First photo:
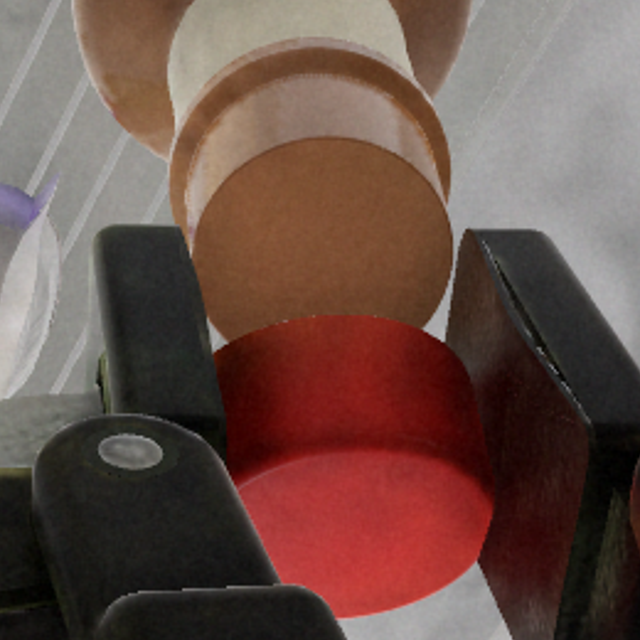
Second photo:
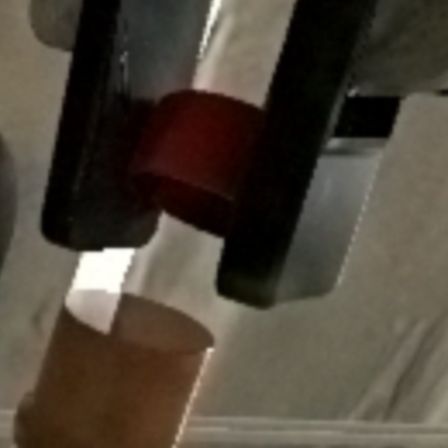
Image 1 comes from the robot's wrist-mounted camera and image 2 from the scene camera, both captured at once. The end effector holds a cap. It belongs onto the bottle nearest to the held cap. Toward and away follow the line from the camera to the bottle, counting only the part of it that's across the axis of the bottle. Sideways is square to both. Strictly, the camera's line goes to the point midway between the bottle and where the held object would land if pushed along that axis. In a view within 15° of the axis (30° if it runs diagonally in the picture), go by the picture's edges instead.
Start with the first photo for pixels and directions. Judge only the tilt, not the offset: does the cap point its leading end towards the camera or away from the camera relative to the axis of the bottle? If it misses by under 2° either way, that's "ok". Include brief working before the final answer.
If it were straight, the cap would be seen about 27° from end-on
It's seen about 53° from end-on
Its tail end leans 53 - 27 = 26° away from the camera, so its leading end points towards the camera
So: towards
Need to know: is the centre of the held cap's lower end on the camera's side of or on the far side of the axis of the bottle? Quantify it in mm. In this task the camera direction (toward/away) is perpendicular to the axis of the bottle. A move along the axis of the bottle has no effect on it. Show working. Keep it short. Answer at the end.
The first photo: leading end at (318, 414), bottle at (320, 260)
The second photo: leading end at (204, 211), bottle at (138, 318)
Let g be the gap along the axis, d the offset away from the first photo's camera, and s the offset to the right in the first photo
s ≈ -1.7 mm
In the first photo it looks 12.4 mm out along the axis: 0.39 g + 0.92 d + 0.01 s = 12.4
In the second photo it looks 17.1 mm out along the axis: 0.95 g + 0.3 d + 0.1 s = 17.1
Solving: g = 16.1 mm, d = 6.7 mm
So: 6.7 mm to the far side
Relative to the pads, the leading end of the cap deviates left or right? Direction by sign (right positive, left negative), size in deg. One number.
1
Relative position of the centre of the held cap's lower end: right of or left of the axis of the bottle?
left
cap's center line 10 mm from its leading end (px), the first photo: (330, 515)
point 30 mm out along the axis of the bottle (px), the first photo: (341, 417)
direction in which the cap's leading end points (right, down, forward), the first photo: [0.03, -0.79, 0.62]
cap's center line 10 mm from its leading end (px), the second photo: (238, 147)
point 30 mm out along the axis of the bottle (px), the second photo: (212, 110)
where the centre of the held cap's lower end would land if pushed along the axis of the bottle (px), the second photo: (166, 314)
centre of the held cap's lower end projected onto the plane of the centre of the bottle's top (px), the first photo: (309, 330)
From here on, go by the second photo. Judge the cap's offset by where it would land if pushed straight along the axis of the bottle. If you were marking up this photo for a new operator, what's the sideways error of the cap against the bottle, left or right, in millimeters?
Right, 3.6 mm
